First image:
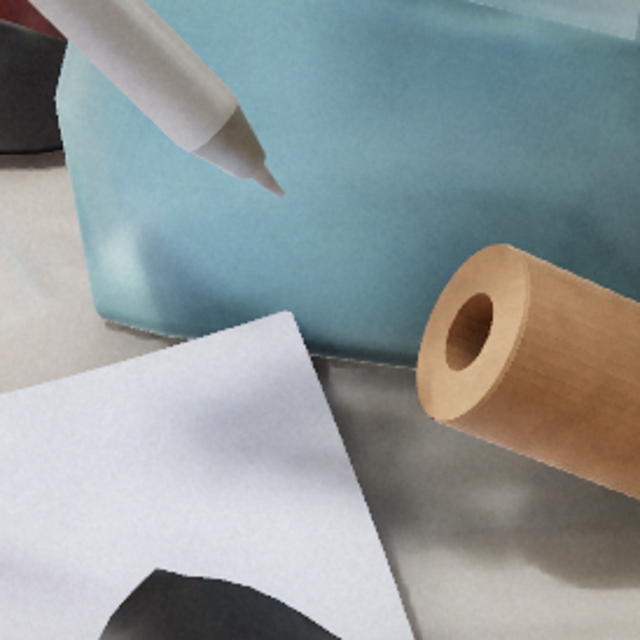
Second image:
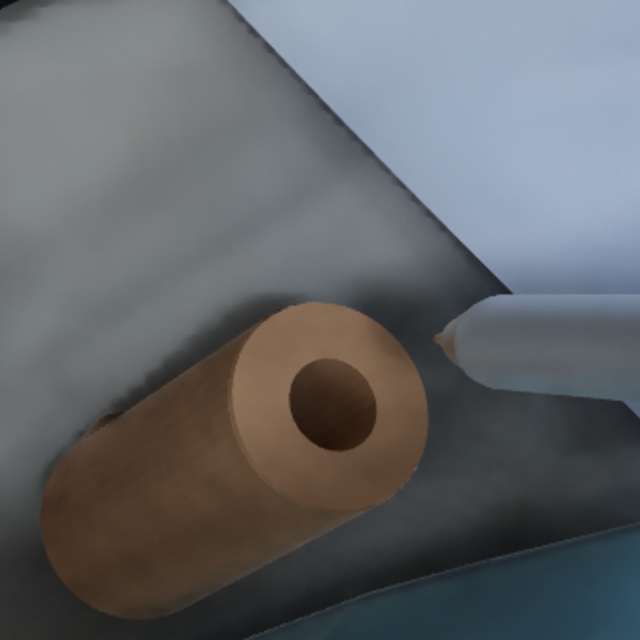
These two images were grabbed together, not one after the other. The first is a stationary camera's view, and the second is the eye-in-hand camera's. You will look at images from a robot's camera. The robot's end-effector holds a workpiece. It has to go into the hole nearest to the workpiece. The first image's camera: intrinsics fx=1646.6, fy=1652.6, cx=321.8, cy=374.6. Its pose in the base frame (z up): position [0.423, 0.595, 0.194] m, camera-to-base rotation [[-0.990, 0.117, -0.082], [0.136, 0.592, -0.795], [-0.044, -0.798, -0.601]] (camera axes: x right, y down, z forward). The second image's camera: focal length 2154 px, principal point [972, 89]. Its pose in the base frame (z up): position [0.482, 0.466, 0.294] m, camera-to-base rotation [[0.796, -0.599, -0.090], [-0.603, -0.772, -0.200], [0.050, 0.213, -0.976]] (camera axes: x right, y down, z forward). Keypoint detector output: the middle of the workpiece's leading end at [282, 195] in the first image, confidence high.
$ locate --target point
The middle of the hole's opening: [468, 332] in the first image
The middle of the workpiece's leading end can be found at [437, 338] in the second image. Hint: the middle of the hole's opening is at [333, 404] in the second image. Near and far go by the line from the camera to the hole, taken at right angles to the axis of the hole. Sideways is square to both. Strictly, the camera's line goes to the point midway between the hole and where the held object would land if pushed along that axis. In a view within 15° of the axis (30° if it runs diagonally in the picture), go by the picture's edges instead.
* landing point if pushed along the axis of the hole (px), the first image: [507, 293]
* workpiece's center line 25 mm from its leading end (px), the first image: [119, 32]
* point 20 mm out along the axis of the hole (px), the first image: [328, 273]
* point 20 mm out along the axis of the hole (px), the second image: [436, 342]
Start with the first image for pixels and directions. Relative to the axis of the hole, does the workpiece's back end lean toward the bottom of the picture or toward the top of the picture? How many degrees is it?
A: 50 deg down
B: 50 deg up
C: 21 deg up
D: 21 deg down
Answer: C
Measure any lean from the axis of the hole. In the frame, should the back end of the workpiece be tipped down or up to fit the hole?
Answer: down
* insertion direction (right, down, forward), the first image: [0.85, 0.33, 0.40]
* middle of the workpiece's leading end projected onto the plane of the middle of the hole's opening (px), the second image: [274, 436]
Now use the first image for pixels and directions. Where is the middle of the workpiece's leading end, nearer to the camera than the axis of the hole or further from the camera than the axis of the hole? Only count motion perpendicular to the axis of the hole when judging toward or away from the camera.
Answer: nearer
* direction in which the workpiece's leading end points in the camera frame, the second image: [-0.65, 0.06, 0.76]
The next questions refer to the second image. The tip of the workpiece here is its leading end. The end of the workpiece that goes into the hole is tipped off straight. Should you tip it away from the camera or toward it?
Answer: toward
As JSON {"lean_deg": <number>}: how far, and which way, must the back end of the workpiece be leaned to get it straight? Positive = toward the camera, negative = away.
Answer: {"lean_deg": -15}
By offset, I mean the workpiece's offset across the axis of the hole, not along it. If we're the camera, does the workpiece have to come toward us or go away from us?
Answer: away from us
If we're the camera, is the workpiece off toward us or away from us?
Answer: toward us
